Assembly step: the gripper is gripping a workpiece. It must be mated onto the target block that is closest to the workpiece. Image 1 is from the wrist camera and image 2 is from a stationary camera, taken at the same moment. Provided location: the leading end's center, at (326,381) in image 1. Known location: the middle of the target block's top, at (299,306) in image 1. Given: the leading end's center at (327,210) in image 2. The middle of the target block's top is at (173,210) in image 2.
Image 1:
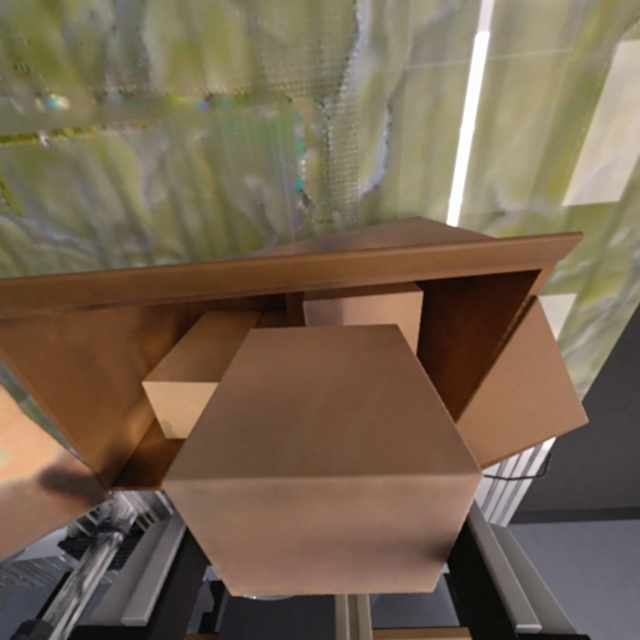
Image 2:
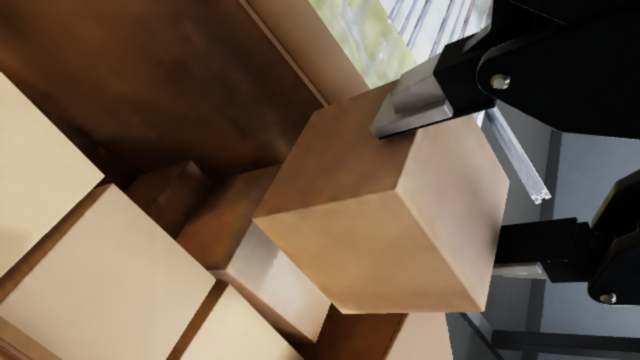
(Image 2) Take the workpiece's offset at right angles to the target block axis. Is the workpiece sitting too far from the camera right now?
Yes
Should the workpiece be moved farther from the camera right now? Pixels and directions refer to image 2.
No
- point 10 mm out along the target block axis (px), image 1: (298,311)
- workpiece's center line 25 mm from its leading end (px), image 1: (328,430)
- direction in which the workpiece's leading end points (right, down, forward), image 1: [0.00, -0.47, 0.88]
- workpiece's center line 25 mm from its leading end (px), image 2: (379,203)
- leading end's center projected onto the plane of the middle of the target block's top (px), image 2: (202,229)
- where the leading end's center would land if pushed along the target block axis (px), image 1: (323,301)
